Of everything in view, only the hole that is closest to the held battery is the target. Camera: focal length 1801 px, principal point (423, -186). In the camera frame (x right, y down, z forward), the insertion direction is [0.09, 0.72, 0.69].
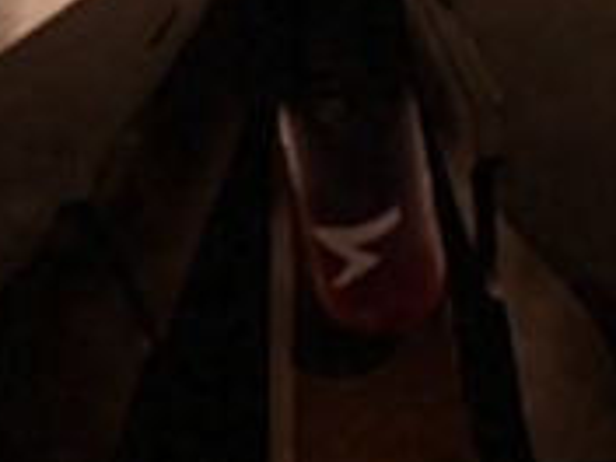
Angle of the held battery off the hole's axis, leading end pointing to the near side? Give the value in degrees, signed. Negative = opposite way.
-0.6

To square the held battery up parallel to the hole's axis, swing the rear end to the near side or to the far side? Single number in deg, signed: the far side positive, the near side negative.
0.6

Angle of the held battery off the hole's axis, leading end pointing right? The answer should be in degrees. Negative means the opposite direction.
-1.1

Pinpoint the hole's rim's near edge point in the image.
(354, 375)

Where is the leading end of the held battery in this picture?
(380, 284)

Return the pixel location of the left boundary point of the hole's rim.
(272, 329)

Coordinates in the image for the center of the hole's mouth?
(341, 312)

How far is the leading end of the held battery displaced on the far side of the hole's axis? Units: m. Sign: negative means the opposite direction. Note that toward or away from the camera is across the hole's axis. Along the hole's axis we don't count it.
-0.002

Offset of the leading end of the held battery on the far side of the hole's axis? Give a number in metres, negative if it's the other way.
-0.002

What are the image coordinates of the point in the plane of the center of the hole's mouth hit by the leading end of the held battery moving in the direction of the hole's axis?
(388, 323)

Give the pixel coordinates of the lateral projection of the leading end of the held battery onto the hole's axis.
(332, 273)

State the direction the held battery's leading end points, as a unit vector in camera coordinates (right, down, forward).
[0.07, 0.71, 0.70]

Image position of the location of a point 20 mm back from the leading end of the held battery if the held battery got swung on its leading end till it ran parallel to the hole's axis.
(351, 140)

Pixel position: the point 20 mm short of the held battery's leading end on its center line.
(356, 141)
